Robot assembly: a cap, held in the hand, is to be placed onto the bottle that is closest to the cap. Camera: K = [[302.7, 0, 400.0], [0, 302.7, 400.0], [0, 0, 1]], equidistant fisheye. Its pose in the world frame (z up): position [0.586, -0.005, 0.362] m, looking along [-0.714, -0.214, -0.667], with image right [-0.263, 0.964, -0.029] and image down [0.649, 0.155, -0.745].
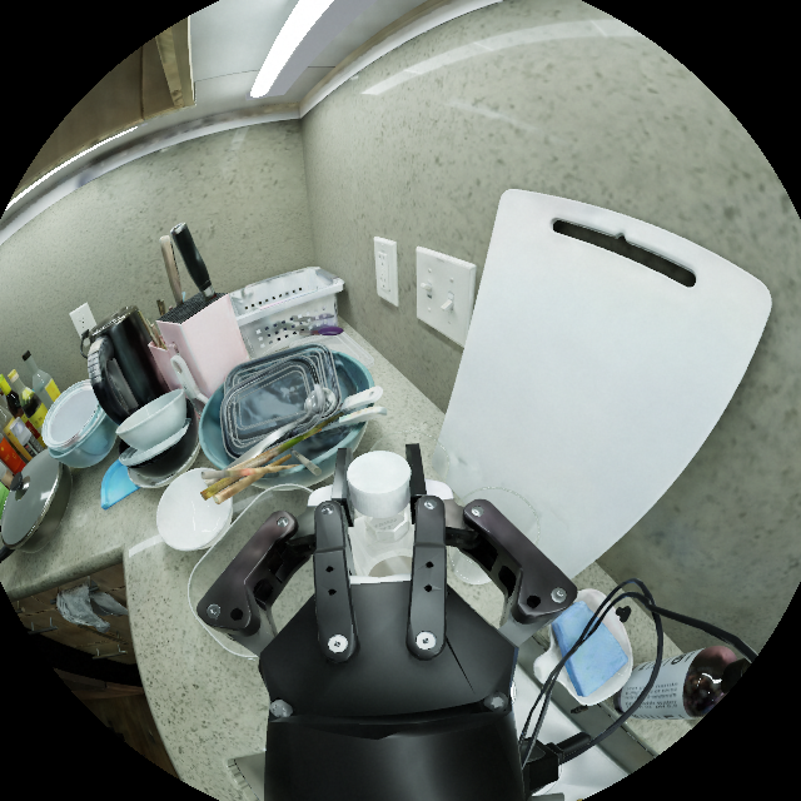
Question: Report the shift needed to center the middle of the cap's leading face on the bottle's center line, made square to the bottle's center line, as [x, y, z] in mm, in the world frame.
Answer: [1.0, 1.7, 0.0]
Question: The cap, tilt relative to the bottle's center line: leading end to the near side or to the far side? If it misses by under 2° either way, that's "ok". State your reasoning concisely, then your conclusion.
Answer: If it were straight, the cap would be seen about 31° from end-on
It's seen about 43° from end-on
Its tail end leans 43 - 31 = 12° to the far side, so its leading end points to the near side
Answer: near side
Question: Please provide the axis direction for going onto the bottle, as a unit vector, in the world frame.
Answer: [0.00, 0.00, -1.00]
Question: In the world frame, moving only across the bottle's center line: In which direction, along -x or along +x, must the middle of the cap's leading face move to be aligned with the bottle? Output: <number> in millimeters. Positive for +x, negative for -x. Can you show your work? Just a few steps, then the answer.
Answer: Move right ≈ 1.1 mm, along [-0.42, 0.91, 0.00]
Move to the far side ≈ -1.7 mm, along [-0.91, -0.42, 0.00]
x: 1.1 × -0.42 + -1.7 × -0.91 = 1.1 mm
Answer: 1.1
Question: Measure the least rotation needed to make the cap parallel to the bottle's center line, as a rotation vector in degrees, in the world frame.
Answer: [-3, 12, 0]
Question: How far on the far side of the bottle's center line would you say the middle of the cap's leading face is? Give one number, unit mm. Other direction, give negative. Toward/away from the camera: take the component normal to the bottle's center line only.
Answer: 1.7
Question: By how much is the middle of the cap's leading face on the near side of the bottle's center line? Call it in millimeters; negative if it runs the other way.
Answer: -1.7
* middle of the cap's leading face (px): (380, 494)
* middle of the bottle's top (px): (385, 512)
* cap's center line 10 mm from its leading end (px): (379, 480)
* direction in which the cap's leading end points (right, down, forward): [0.03, 0.87, 0.50]
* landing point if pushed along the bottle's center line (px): (383, 510)
